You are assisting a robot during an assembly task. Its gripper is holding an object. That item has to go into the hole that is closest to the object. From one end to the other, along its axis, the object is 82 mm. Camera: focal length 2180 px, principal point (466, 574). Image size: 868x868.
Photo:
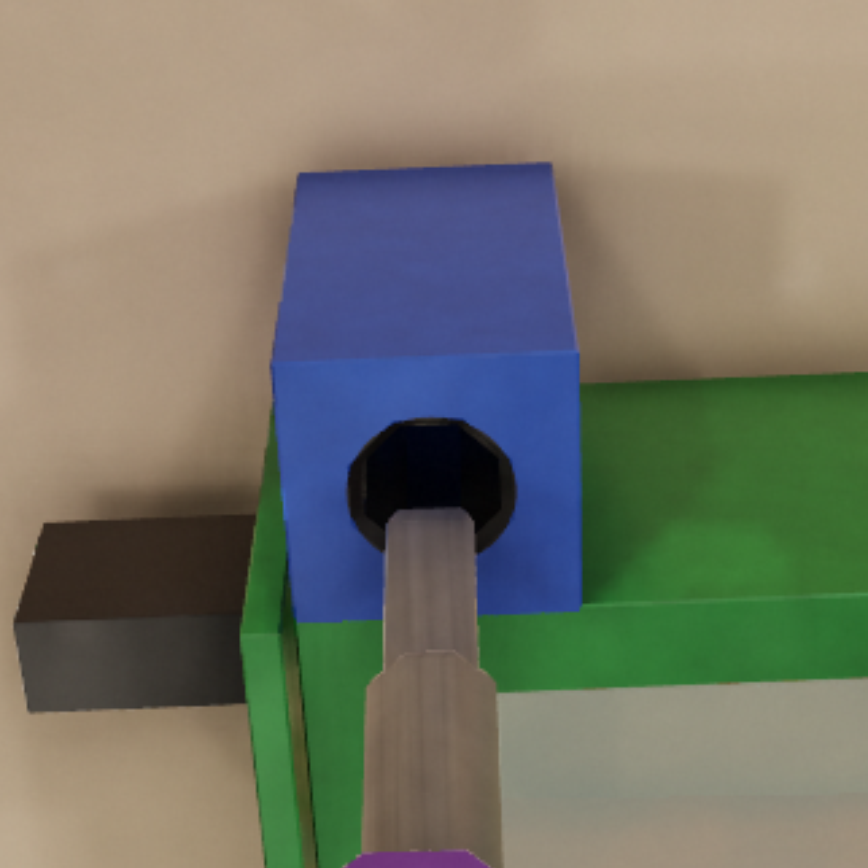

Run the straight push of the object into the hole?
No. Swing the object's rear end 12° to the near side, pivoting on its leading end. Then guide it straight in.
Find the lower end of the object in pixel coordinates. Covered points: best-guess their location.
(431, 531)
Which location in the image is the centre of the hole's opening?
(431, 493)
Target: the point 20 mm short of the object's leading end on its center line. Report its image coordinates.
(432, 687)
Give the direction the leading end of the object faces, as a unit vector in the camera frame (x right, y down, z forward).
[-0.02, -0.68, 0.74]
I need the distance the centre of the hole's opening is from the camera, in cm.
20.4 cm
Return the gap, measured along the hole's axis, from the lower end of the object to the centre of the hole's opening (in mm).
4.5
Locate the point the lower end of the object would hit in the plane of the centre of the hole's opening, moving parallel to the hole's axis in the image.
(431, 508)
